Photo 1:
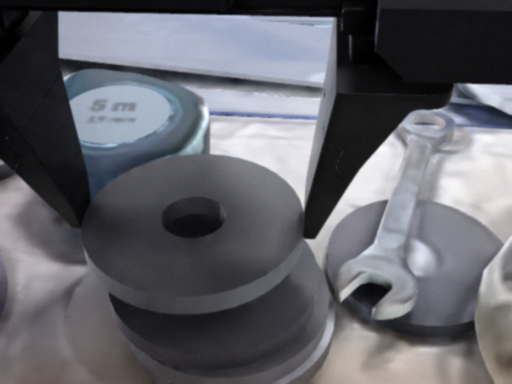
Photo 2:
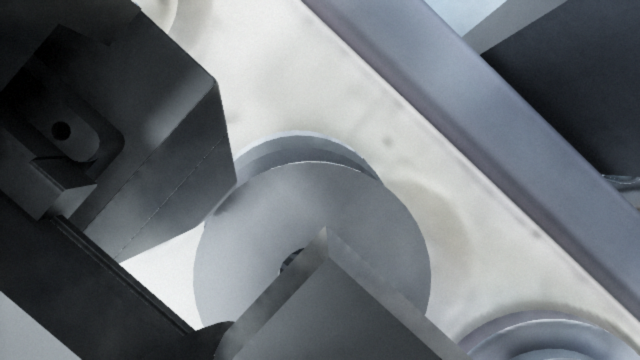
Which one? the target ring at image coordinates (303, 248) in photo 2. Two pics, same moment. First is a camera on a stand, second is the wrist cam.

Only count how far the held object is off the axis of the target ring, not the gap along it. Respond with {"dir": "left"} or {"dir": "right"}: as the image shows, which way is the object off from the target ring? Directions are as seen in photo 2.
{"dir": "right"}
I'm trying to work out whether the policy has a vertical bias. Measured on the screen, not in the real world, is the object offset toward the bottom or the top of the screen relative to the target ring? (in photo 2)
Bottom
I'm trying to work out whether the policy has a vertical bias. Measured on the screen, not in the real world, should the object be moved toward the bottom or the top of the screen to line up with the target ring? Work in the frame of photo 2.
Top
